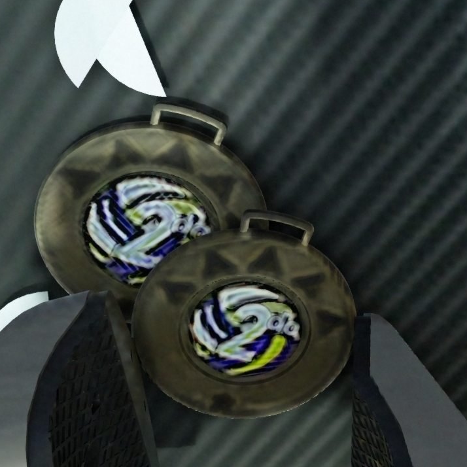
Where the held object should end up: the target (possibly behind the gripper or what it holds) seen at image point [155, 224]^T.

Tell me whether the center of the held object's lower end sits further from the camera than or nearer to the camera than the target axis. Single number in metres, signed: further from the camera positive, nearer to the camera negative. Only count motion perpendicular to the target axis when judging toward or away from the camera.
0.0151
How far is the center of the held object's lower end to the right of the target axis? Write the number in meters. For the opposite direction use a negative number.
0.0170
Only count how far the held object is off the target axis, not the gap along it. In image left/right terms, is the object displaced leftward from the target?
No
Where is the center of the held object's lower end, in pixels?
(247, 316)
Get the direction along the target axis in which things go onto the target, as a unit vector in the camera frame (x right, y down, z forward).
[-0.05, -0.39, 0.92]
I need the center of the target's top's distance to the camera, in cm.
12.1 cm
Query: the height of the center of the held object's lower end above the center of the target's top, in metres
0.0011 m
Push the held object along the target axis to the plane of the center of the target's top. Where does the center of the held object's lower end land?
(248, 312)
